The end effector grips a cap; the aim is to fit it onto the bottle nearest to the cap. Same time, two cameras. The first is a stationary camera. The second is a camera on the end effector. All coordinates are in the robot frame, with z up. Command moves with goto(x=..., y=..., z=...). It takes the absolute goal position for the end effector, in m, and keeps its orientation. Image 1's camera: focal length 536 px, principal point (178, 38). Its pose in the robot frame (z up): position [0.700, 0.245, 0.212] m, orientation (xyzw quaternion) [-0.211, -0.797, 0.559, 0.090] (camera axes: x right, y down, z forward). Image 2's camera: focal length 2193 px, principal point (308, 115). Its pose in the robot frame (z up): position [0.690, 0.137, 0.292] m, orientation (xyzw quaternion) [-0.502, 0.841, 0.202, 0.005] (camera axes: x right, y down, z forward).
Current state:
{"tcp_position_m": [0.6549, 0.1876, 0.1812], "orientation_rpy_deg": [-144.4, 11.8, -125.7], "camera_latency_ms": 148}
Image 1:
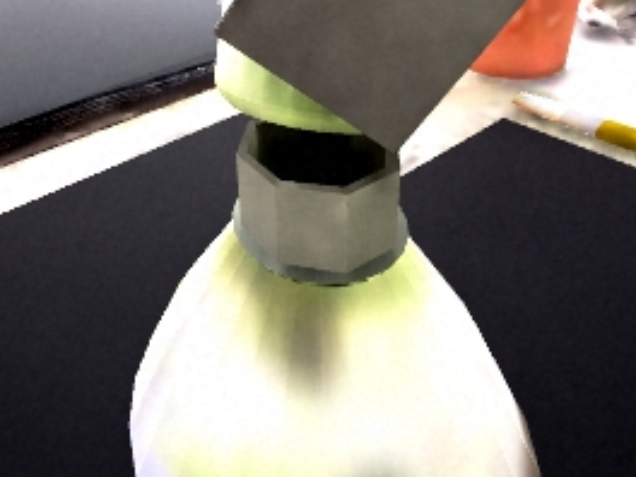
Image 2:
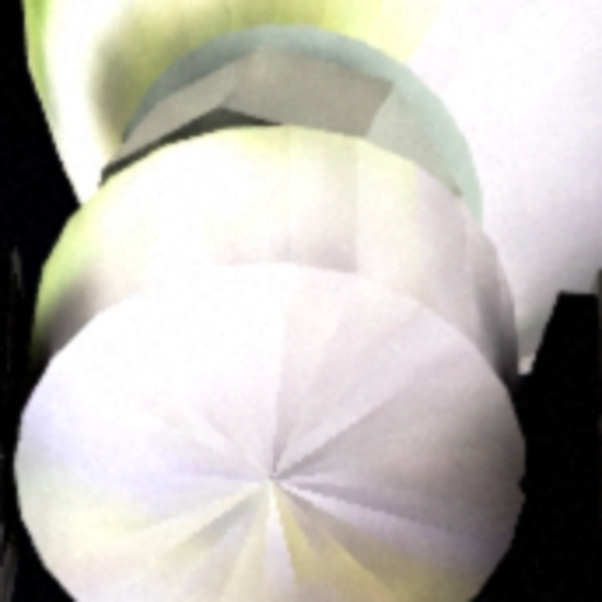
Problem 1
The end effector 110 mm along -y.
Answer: goto(x=0.6549, y=0.0776, z=0.1812)
